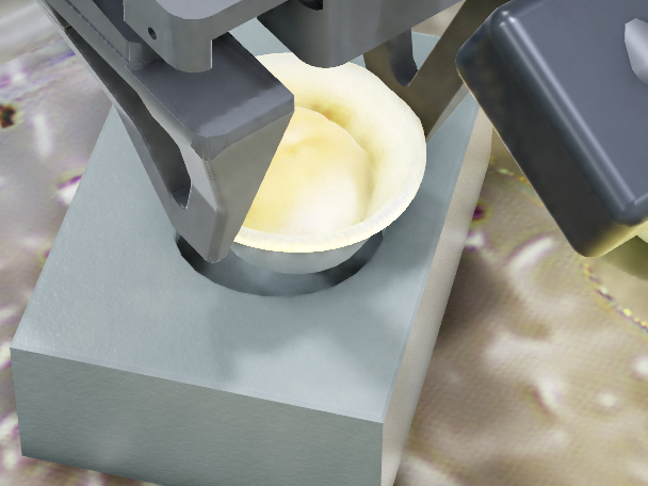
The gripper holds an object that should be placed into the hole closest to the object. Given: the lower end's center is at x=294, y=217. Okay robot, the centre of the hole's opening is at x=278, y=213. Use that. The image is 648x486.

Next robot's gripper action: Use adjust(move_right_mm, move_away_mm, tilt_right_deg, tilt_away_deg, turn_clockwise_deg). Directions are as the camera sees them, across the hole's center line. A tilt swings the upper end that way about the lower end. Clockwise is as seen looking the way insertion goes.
adjust(-3.4, 3.2, -1, 1, 0)
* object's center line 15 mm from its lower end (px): x=295, y=169
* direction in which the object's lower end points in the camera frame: [-0.02, 0.66, 0.75]
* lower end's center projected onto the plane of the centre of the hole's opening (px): x=294, y=224
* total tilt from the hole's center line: 1 degree
